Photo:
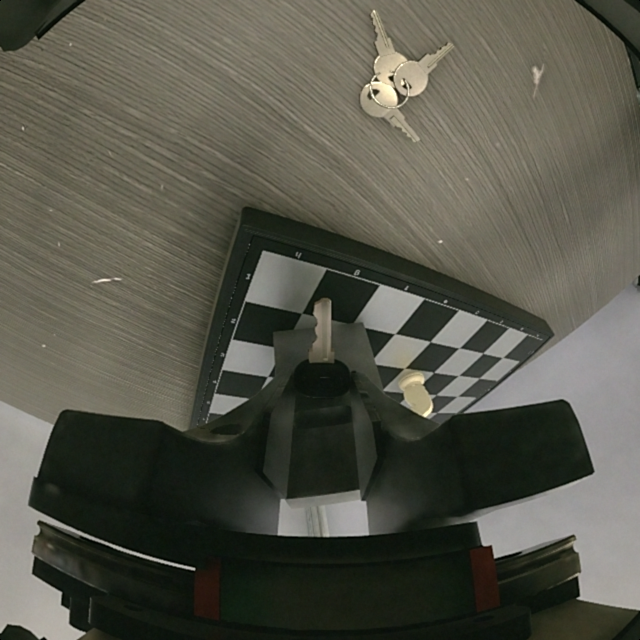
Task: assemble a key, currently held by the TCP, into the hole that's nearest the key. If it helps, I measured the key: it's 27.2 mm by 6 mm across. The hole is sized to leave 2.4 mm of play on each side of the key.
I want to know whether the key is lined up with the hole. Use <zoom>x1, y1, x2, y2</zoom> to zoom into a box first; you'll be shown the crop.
<zoom>190, 250, 410, 470</zoom>
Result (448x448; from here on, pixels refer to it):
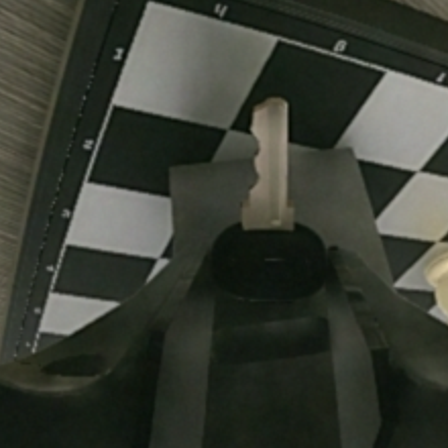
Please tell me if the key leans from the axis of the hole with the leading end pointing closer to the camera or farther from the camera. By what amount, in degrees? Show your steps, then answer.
If it were straight, the key would be seen about 29° from end-on
It's seen about 31° from end-on
Its rear end leans 31 - 29 = 2° farther from the camera, so its leading end points closer to the camera
So: 2 degrees closer
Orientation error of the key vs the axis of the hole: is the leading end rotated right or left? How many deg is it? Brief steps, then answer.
Leading end at x=269, y=295
50 mm back along its center line: x=267, y=156
If it were straight, that would be at x=267, y=162
The difference has a component of 0.2 px right
At about 5.36 px/mm, that's 0.2 / 5.36 = 0.0 mm
Its rear end leans asin(0.0 / 50) = 0° that way
So: 0 degrees
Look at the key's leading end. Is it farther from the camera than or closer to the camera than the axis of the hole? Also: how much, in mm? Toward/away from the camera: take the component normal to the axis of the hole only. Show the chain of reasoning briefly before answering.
Leading end at x=269, y=295, hole at x=271, y=340
Gap along the axis ≈ 9.4 mm
Pushed straight in, it lands at x=270, y=313
Its miss has a component of 27.3 px farther from the camera
Scale that way ≈ 3.43 px/mm
Offset = 27.3 / 3.43 = 8.0 mm
So: 8.0 mm farther
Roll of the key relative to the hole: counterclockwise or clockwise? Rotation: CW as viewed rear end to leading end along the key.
clockwise
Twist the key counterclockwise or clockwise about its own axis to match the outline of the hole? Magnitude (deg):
10 degrees counterclockwise
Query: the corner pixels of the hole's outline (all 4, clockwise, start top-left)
x=207, y=329, x=329, y=313, x=337, y=350, x=211, y=367
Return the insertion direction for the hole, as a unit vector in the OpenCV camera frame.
[0.02, 0.69, 0.73]
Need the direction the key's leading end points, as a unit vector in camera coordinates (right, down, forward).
[0.02, 0.71, 0.71]
